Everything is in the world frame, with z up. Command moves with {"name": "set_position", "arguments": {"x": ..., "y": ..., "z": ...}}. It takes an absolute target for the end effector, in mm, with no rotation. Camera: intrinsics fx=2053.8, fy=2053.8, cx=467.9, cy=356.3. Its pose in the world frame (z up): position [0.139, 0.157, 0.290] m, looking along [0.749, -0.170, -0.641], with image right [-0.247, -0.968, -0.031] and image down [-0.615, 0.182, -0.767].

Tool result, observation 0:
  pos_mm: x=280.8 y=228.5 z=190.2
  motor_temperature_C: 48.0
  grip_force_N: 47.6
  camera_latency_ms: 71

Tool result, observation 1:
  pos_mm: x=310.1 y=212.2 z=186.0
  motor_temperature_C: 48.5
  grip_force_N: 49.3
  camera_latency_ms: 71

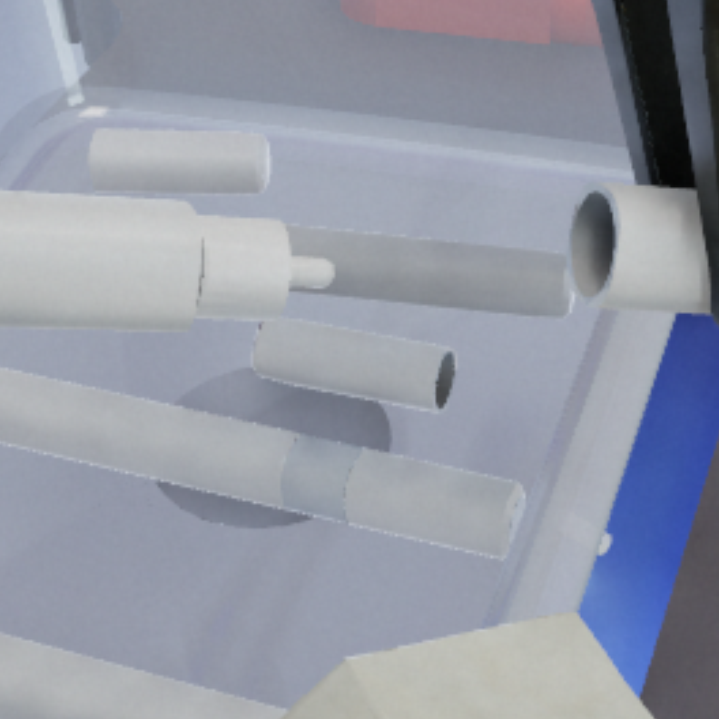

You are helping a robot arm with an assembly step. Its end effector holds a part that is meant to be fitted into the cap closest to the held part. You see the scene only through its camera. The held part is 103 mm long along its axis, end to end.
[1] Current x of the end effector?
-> 310.1 mm
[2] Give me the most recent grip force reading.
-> 49.3 N
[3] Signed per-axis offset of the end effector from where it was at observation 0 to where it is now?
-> x=29.3 y=-16.3 z=-4.2
